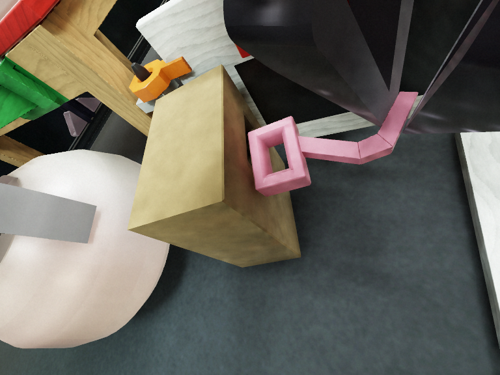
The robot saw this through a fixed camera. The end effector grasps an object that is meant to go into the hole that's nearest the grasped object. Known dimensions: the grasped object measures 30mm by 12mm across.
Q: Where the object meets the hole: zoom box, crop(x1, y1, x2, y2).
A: crop(190, 10, 470, 290)
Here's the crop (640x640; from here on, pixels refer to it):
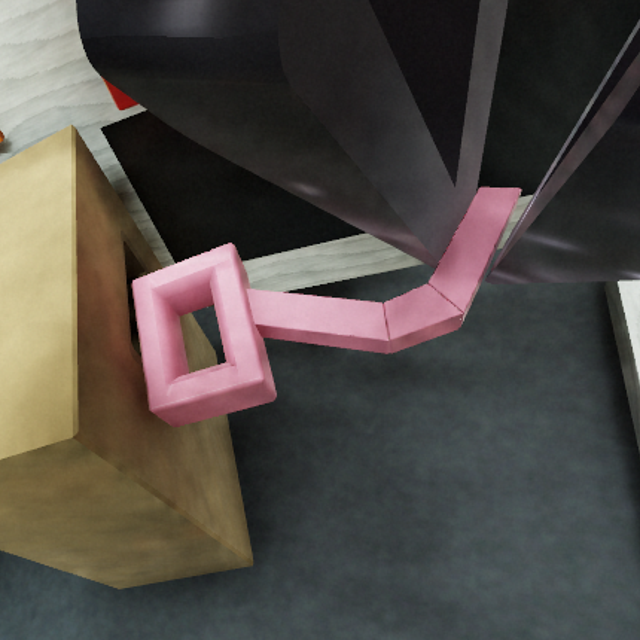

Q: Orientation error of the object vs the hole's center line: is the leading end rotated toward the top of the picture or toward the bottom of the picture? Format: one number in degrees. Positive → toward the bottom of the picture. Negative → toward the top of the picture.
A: -1

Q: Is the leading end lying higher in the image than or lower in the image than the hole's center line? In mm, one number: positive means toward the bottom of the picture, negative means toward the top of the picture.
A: 10.2

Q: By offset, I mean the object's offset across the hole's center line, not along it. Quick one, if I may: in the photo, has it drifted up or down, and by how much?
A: Down, 10.2 mm

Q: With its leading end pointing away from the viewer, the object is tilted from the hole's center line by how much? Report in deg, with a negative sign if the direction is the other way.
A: 0

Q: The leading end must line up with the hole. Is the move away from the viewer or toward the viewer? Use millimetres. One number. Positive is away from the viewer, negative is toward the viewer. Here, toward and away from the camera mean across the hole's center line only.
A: 10.6

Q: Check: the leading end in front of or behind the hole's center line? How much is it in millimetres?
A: 10.6 mm in front

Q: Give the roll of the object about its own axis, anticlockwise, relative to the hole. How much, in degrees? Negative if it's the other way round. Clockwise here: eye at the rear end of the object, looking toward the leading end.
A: 9

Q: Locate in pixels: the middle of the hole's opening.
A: (140, 306)

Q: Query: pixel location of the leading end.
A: (150, 354)

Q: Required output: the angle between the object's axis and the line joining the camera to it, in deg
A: 72

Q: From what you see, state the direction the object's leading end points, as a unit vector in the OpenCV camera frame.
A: [-0.90, 0.26, 0.35]

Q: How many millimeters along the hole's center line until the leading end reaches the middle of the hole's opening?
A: 1.7 mm

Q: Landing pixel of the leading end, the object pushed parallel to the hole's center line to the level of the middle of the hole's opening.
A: (142, 356)

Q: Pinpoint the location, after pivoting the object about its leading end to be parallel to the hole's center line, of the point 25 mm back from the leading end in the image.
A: (270, 312)
